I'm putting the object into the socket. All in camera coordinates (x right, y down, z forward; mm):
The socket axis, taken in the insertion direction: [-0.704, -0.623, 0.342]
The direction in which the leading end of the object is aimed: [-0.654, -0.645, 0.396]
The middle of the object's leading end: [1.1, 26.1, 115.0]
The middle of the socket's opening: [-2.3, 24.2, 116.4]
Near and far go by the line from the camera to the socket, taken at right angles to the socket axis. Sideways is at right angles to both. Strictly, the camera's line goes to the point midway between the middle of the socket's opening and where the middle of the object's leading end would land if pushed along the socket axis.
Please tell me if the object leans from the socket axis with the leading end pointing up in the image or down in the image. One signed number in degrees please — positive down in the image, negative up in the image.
-3
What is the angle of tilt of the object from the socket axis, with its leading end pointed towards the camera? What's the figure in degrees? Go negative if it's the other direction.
-3
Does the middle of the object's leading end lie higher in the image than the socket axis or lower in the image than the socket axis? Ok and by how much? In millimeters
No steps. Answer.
0.8 mm higher
